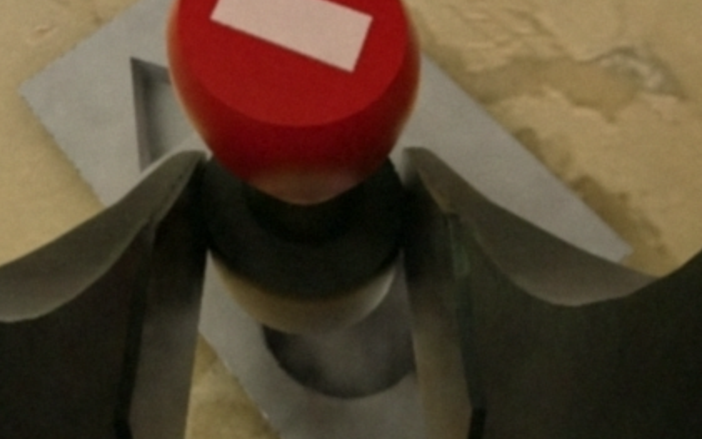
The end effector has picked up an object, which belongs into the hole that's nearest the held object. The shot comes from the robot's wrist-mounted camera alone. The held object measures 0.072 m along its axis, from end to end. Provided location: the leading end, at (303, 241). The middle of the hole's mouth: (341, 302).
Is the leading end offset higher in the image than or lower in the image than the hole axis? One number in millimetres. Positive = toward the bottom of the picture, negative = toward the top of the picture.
-8.5
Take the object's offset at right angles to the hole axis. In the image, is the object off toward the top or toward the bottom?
Top
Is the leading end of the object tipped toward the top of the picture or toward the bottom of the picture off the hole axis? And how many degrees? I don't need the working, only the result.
6 deg down
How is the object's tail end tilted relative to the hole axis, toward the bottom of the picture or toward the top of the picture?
Up
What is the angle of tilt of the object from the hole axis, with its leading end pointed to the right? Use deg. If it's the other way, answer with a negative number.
-3
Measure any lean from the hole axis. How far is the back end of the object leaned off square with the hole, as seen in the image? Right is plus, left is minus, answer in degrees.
3°
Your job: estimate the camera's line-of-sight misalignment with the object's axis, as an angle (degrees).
22
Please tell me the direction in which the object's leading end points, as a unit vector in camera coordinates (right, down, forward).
[0.02, 0.51, 0.86]
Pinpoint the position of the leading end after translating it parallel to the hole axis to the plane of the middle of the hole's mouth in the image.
(311, 264)
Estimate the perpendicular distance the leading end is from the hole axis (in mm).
10.7
